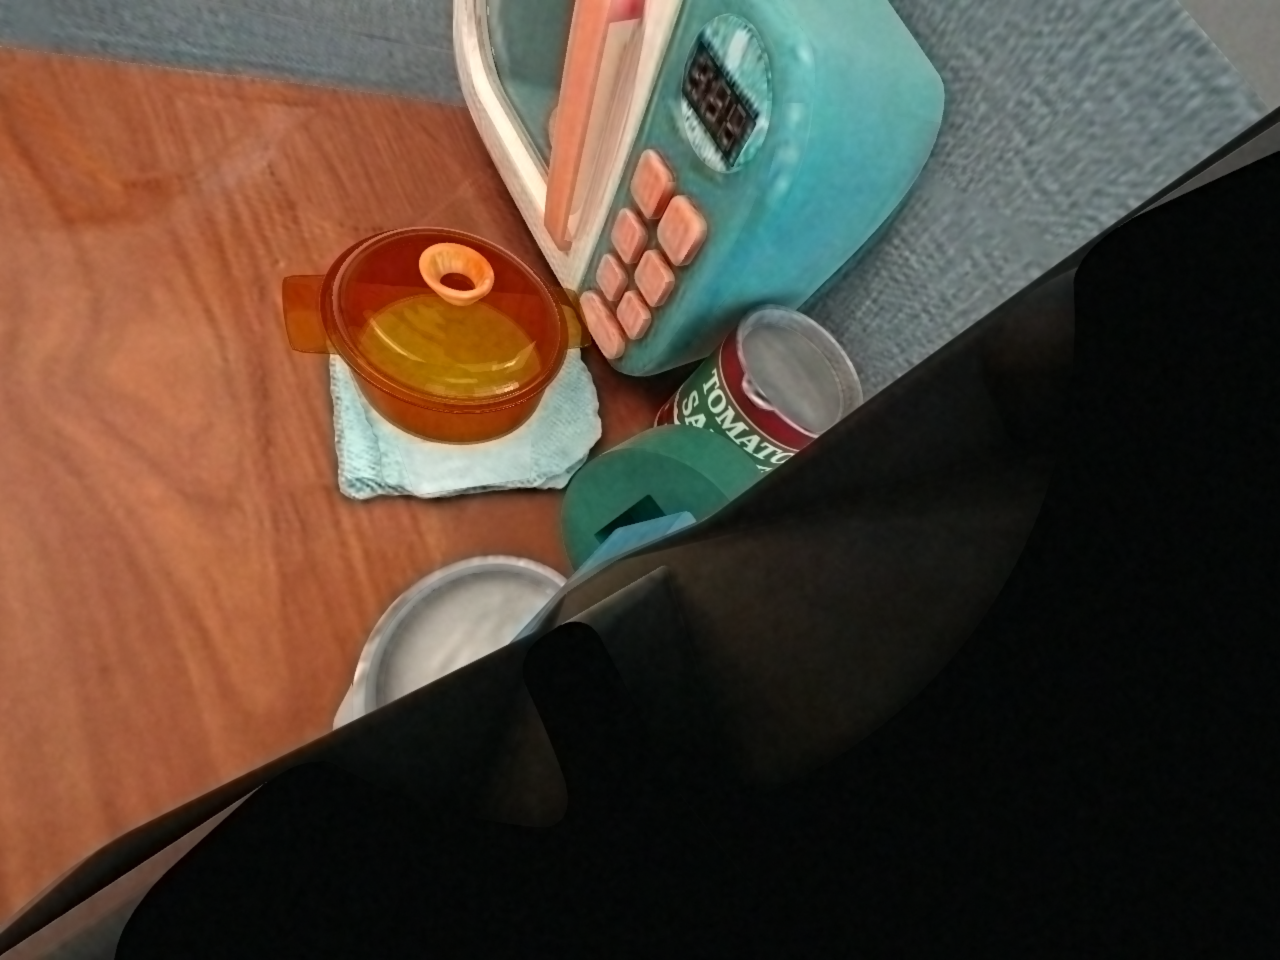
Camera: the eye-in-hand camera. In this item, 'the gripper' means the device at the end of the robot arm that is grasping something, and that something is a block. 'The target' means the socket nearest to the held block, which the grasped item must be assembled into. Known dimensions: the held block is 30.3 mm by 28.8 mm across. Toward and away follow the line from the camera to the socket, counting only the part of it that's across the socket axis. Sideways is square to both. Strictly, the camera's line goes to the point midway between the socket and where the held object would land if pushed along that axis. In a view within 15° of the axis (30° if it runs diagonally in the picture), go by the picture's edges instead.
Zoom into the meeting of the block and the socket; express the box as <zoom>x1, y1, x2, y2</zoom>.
<zoom>560, 370, 1040, 850</zoom>
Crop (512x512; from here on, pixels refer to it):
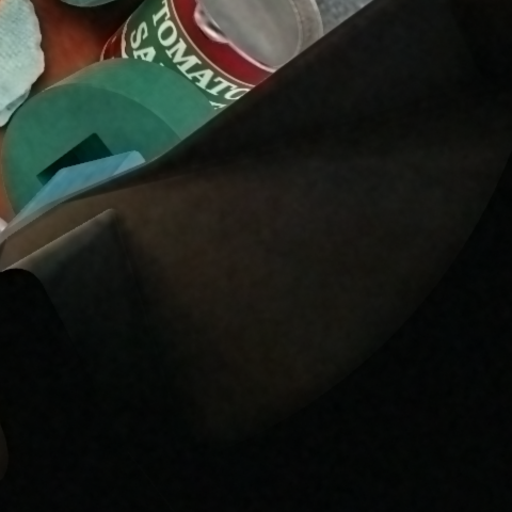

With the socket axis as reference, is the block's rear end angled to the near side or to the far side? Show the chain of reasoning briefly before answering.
If it were straight, the block would be seen about 38° from end-on
It's seen about 58° from end-on
Its rear end leans 58 - 38 = 20° to the far side, so its leading end points to the near side
So: Far side

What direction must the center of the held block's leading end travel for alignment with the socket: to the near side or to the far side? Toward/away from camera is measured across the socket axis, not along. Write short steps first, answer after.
Leading end at (131, 205), socket at (94, 194)
Gap along the axis ≈ 19.9 mm
Pushed straight in, it lands at (156, 169)
Its miss has a component of 58.9 px to the near side
Scale that way ≈ 2.74 px/mm
Offset = 58.9 / 2.74 = 21.5 mm
So: Far side

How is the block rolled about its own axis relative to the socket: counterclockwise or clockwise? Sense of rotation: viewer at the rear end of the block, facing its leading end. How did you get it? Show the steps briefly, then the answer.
Across its leading end, its midline runs from (95, 157) to (164, 250)
Matched to the socket, that would run from (89, 159) to (172, 249)
So it's rolled about 10° clockwise
So: Clockwise

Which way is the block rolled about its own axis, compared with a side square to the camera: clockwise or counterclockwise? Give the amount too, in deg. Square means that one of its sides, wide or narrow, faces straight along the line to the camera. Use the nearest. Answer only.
Clockwise, 29°
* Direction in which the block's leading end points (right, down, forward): [0.57, -0.57, 0.60]
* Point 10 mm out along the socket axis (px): (79, 211)
